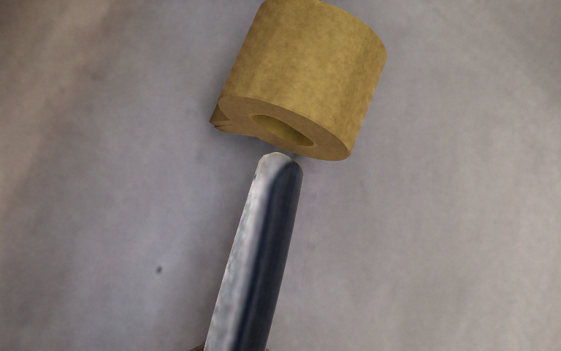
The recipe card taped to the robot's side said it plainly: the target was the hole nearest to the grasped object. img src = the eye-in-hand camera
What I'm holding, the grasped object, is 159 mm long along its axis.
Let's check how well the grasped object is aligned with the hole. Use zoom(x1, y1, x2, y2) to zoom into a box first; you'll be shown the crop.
zoom(120, 51, 420, 351)
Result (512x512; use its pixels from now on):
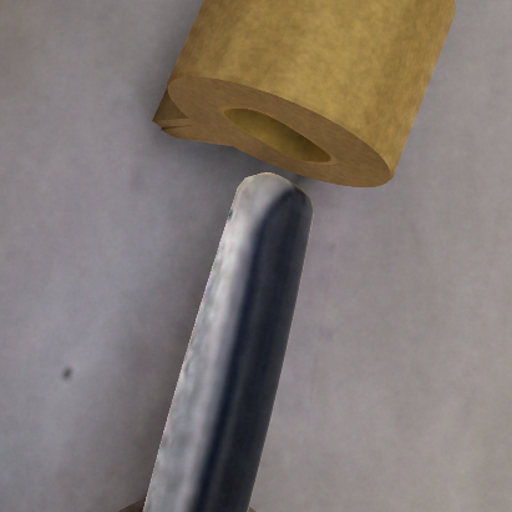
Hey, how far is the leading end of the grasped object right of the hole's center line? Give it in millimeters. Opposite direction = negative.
3.1
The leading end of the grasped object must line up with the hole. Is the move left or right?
left
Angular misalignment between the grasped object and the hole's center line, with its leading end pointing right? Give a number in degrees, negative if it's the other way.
-6.9
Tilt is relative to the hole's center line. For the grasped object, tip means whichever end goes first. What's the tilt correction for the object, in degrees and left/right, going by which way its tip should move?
6.9° right
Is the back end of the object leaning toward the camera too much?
Yes
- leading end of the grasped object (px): [281, 180]
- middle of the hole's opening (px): [277, 136]
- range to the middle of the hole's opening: 13.3 cm
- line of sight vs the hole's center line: 74.4°
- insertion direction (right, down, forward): [0.37, -0.91, 0.19]
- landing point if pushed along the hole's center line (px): [296, 143]
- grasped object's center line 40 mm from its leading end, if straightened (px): [177, 433]
